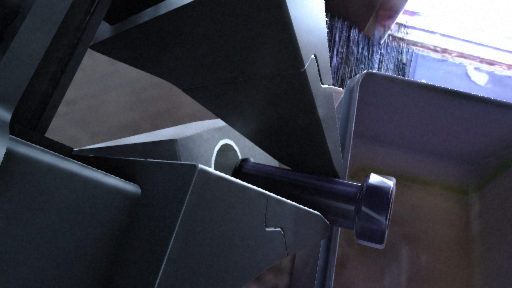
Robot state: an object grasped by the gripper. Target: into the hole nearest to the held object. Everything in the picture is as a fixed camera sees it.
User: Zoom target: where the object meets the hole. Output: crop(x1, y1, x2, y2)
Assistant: crop(160, 38, 410, 288)
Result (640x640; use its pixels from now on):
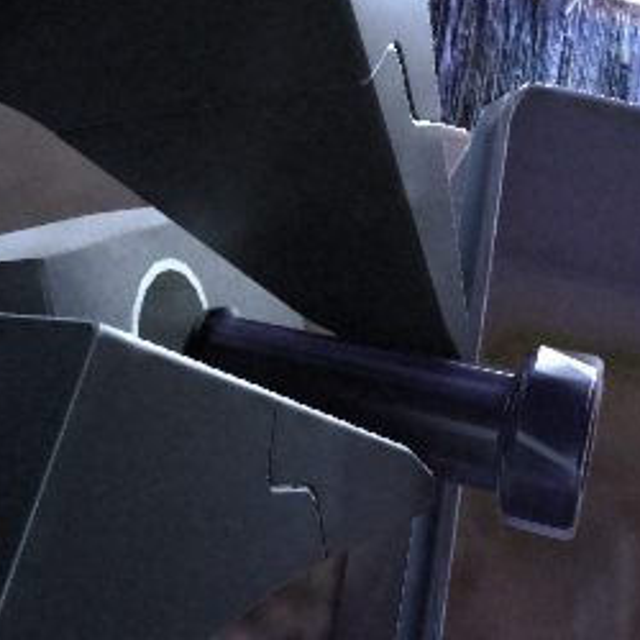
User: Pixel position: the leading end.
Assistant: (204, 365)
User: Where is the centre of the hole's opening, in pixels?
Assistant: (175, 341)
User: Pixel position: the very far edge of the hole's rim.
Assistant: (209, 340)
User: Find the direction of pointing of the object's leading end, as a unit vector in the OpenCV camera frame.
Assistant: [-0.90, -0.15, 0.40]
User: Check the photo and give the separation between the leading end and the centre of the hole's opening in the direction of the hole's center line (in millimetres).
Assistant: 2.9 mm
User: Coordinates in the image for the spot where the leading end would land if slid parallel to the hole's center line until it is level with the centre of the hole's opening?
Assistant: (184, 366)
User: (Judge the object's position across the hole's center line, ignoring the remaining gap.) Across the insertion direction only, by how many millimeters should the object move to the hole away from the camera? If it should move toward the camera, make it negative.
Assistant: -1.8 mm
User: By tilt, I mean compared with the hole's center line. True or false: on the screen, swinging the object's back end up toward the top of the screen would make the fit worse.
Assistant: False
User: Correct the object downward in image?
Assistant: No
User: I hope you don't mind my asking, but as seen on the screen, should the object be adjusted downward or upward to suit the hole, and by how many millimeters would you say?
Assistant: Upward, 3.3 mm
